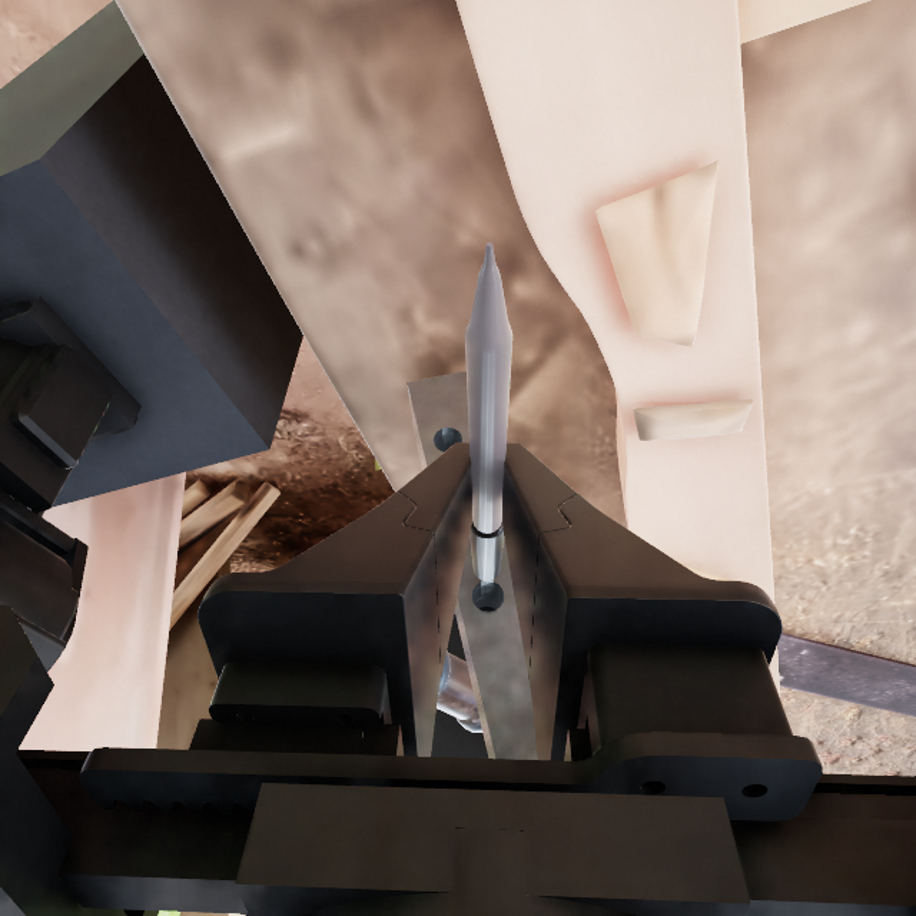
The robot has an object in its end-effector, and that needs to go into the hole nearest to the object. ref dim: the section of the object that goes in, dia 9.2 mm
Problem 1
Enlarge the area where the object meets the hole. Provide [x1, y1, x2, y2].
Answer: [420, 480, 570, 630]
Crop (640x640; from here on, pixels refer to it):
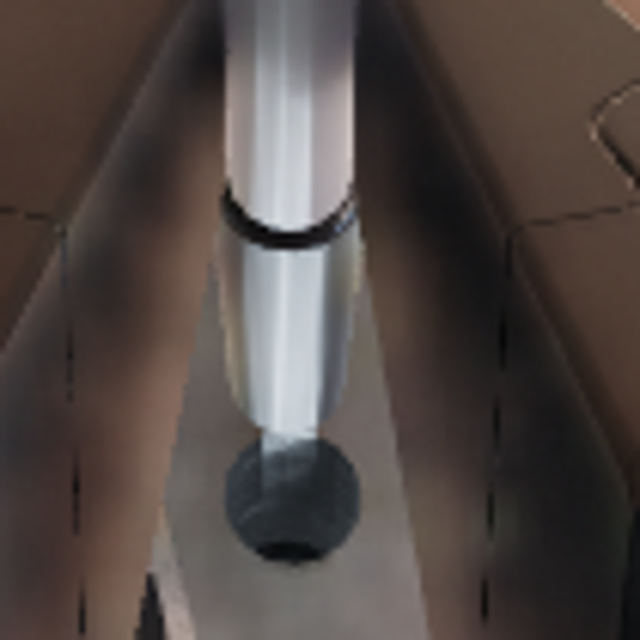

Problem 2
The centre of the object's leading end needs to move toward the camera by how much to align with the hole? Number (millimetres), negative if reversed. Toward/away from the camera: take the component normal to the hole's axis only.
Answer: 5.7

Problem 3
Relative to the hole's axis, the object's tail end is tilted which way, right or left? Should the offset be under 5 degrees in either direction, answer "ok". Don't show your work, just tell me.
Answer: ok

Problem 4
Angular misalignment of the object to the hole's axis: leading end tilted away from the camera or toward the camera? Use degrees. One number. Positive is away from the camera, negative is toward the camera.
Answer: 3

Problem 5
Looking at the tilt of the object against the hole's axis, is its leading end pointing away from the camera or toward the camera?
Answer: away

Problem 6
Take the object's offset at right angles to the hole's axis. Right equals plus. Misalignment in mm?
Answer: -0.8 mm

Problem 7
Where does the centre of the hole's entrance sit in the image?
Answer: [292, 496]

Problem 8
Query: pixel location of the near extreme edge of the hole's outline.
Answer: [289, 564]

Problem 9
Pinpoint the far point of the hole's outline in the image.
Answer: [295, 430]

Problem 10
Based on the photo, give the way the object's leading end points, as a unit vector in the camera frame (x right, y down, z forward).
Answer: [0.03, 0.44, 0.90]

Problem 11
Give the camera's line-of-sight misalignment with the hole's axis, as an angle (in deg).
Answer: 18 degrees

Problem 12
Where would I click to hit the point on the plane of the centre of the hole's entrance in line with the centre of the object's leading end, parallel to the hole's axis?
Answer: [286, 423]
